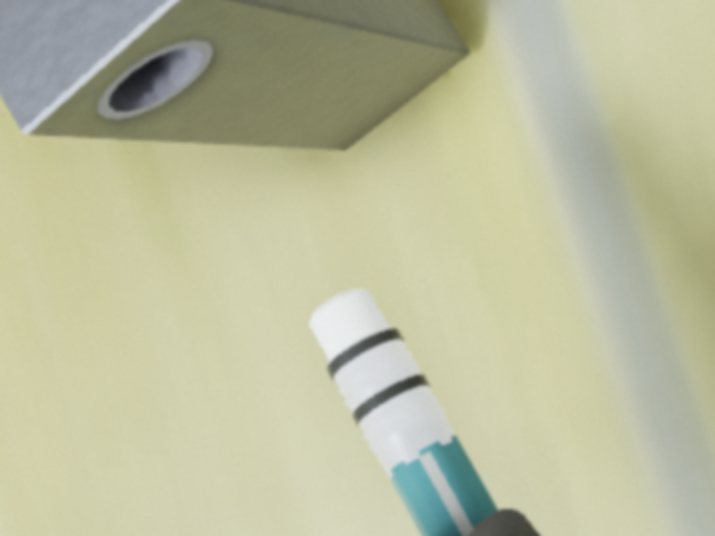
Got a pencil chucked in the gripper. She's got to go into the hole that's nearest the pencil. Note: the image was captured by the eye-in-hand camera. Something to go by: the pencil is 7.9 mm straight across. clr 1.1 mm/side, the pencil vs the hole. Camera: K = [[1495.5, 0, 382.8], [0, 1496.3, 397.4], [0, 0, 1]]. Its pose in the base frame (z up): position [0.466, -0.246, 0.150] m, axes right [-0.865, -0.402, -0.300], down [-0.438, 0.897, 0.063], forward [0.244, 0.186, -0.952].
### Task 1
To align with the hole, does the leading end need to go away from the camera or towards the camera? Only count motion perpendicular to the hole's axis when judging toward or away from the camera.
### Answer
Towards
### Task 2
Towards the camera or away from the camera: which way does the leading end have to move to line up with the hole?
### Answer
Towards
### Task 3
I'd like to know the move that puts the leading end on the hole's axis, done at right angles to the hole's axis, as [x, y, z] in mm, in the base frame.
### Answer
[1.3, 2.0, 4.7]
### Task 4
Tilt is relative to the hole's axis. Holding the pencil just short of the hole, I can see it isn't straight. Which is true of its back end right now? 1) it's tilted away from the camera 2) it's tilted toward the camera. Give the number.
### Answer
2
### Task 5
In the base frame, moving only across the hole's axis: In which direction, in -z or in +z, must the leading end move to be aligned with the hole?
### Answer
+z
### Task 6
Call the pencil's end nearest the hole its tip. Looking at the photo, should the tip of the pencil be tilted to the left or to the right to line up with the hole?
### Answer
To the left.
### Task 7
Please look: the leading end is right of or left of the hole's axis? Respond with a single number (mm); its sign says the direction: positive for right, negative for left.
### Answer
3.7
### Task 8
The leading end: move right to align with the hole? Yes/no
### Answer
No
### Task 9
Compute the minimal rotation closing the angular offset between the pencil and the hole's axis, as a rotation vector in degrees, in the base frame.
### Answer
[-3, -4, 1]
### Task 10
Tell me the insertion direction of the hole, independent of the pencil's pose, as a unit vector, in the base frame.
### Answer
[0.85, -0.53, 0.00]
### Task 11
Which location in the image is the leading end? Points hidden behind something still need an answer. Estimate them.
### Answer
[336, 303]
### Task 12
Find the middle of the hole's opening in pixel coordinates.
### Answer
[155, 80]
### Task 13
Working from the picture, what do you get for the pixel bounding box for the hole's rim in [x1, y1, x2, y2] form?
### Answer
[109, 47, 202, 111]
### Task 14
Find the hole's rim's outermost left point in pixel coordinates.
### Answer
[110, 108]
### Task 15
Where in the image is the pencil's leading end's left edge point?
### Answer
[306, 320]
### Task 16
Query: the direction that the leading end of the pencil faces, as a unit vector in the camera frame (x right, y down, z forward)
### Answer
[-0.48, -0.86, 0.18]
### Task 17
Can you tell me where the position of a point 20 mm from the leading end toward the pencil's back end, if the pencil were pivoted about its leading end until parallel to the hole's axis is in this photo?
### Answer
[444, 480]
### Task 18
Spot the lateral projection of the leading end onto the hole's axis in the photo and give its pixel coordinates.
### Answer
[300, 317]
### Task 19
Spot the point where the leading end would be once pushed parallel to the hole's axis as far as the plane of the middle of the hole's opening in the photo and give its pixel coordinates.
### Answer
[195, 72]
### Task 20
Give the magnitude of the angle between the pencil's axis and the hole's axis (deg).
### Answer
5°
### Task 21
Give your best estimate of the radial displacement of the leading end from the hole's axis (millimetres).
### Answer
5.3 mm
